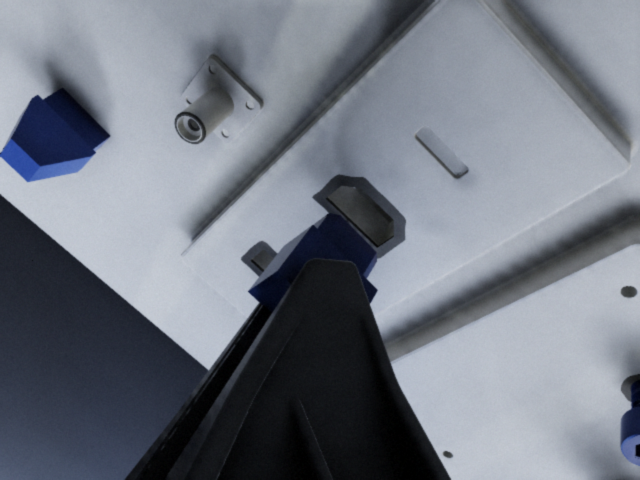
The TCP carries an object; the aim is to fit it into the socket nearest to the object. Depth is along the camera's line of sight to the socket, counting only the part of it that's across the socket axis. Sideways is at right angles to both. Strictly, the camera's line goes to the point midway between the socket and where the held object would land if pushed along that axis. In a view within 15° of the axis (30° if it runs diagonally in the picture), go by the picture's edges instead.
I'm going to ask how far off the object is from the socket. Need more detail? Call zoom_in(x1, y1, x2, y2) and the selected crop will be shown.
zoom_in(320, 130, 470, 280)
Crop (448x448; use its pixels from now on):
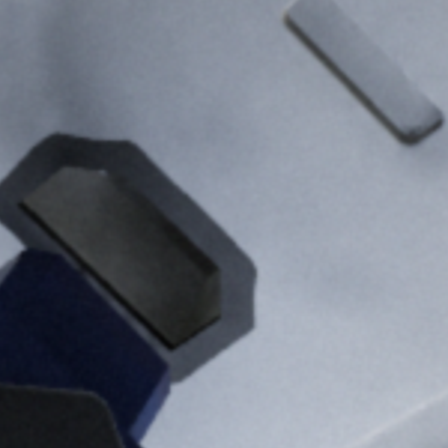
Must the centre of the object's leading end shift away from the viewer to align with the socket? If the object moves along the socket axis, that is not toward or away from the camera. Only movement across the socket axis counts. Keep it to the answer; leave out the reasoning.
no
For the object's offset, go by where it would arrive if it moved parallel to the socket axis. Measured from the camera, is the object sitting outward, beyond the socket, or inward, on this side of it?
Outward
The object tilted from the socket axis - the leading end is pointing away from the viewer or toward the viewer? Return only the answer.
toward
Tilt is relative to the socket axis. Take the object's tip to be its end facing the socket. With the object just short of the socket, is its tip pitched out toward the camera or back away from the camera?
Out toward the camera
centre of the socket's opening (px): (129, 251)
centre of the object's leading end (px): (84, 330)
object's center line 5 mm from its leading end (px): (59, 368)
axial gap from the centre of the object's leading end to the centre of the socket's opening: 9.6 mm
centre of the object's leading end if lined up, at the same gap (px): (92, 318)
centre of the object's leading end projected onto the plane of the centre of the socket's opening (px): (122, 263)
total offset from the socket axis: 1.5 mm
